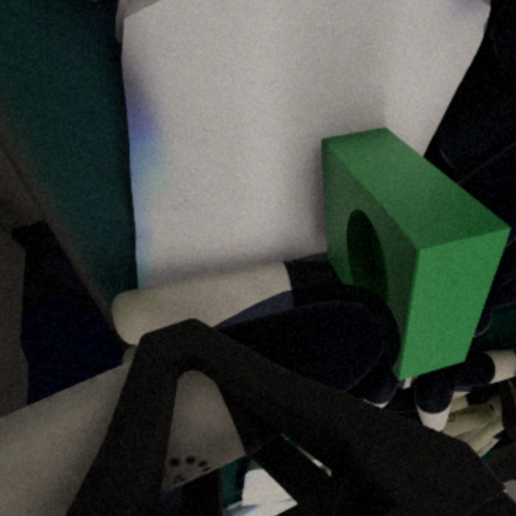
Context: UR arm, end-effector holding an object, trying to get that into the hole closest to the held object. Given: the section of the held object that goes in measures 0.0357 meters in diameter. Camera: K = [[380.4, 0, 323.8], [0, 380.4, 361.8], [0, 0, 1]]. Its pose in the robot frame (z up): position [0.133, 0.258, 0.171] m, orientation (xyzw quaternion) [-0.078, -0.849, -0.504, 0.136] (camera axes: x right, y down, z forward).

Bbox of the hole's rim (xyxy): [346, 208, 387, 318]
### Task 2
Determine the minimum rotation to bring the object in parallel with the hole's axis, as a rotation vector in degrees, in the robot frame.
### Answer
[0, 12, 5]
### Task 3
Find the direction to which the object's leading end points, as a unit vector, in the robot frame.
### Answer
[-0.97, 0.09, -0.21]
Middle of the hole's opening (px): (365, 265)
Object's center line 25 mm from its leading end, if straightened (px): (306, 344)
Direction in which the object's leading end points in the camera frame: [0.86, -0.39, 0.32]
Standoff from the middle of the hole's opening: 7 mm
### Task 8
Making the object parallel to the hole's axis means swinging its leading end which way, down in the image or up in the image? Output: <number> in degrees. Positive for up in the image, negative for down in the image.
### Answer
-7
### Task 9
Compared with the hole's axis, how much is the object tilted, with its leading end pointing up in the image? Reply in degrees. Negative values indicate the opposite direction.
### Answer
7
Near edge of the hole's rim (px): (383, 256)
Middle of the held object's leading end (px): (379, 324)
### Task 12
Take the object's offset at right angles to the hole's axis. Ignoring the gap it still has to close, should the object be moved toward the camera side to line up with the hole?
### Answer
No
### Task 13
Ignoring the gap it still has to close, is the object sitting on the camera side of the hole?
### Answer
Yes
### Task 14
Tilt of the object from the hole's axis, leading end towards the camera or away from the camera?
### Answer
Away
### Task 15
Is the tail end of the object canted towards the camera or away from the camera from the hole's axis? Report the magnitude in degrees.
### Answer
11° towards
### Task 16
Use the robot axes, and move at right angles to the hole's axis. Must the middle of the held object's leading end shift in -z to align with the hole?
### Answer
Yes
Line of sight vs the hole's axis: 71°
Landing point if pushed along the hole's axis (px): (398, 319)
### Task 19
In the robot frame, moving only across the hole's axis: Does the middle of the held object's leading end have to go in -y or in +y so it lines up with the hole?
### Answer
+y
